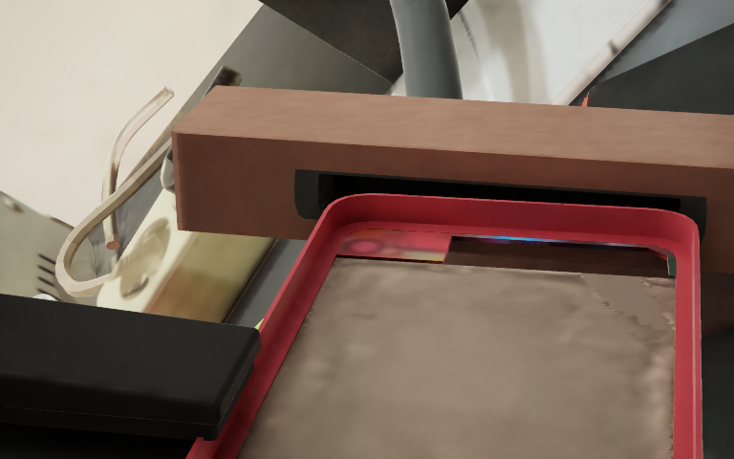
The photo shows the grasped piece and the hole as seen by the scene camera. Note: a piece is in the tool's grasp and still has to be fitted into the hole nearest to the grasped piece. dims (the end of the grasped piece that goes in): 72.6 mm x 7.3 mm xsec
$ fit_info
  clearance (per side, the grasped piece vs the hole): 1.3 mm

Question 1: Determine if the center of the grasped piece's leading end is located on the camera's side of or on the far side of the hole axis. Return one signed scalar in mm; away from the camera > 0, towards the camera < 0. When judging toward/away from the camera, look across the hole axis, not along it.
-3.9

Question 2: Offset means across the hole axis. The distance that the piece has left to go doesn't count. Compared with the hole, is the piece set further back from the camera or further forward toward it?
Further forward

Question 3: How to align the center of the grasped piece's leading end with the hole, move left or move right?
left

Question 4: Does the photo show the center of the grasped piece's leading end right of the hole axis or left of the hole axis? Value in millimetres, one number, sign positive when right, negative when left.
4.0

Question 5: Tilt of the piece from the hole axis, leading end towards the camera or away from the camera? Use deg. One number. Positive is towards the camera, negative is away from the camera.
0

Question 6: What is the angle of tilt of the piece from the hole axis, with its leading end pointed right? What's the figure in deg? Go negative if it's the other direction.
-1

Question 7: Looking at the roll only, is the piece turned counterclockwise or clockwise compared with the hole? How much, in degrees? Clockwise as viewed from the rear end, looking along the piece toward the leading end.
1° counterclockwise
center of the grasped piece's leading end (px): (512, 216)
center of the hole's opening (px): (494, 208)
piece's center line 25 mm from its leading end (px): (498, 269)
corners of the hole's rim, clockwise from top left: (317, 173), (681, 198), (678, 243), (318, 216)
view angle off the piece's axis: 24°
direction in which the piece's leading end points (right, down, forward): [0.19, -0.40, 0.90]
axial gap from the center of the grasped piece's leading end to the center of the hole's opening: 10.4 mm
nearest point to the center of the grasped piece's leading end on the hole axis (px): (487, 227)
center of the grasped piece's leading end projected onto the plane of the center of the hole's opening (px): (518, 197)
